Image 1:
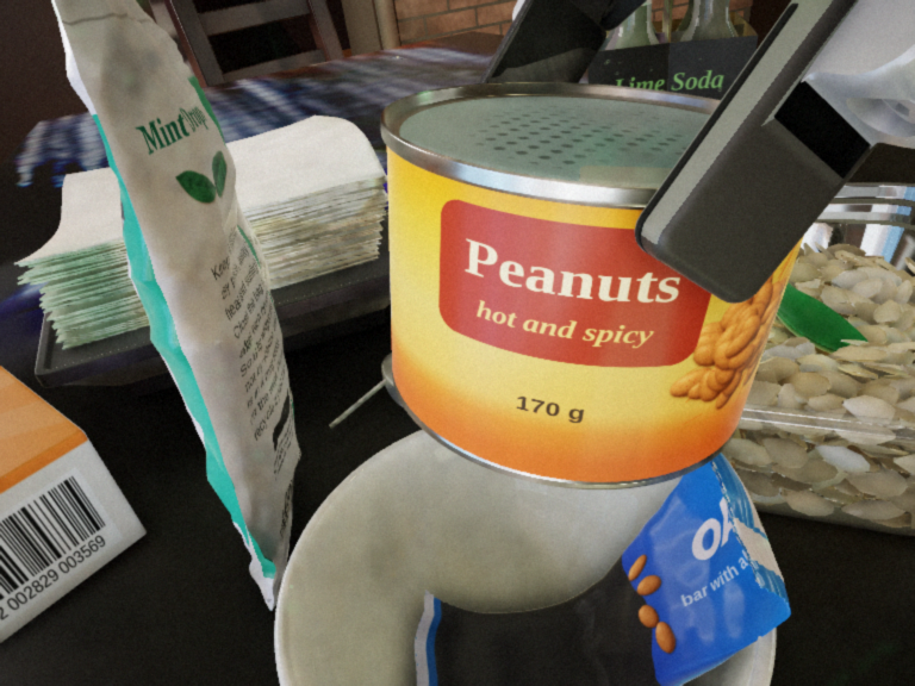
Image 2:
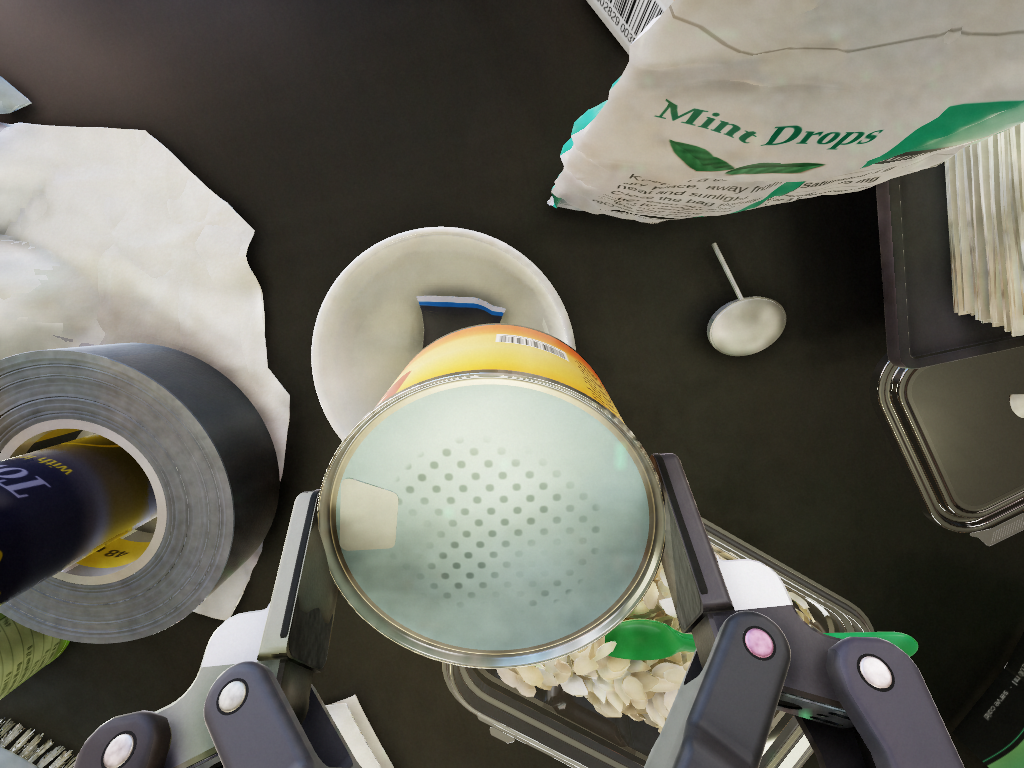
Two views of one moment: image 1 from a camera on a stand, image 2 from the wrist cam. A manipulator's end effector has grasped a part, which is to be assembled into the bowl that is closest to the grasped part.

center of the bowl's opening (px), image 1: (511,561)
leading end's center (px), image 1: (561,367)
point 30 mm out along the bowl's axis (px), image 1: (499,473)
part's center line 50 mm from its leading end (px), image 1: (591,167)
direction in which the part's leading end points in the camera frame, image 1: [-0.04, 0.85, 0.53]
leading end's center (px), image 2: (499,435)
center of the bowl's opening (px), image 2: (443,364)
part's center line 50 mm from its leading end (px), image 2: (493,516)
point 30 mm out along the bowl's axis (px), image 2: (431,373)
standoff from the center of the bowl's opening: 35.2 mm
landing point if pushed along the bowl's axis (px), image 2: (501,414)
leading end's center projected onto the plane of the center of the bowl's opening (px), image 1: (566,468)
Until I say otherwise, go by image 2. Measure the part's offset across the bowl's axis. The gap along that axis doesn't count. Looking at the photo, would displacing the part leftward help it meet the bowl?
Yes
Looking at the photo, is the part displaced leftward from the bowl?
No
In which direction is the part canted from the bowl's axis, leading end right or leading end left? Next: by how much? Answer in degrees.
0 degrees
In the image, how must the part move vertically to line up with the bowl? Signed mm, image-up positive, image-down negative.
+22.3 mm
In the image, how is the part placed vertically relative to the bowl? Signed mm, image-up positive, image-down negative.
-22.3 mm
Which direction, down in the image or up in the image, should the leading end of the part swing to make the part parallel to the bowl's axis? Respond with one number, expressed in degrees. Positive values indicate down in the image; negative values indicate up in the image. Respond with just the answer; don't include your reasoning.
+10
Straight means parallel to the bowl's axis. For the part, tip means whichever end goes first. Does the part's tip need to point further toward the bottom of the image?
Yes
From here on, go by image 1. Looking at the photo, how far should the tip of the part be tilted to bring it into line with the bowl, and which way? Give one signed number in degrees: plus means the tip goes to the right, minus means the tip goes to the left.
10°
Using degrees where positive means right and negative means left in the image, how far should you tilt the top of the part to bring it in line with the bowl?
-10°
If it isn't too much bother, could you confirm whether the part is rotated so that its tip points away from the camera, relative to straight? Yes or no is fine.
No
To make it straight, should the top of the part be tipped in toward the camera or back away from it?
It should be tipped 2 degrees in toward the camera.
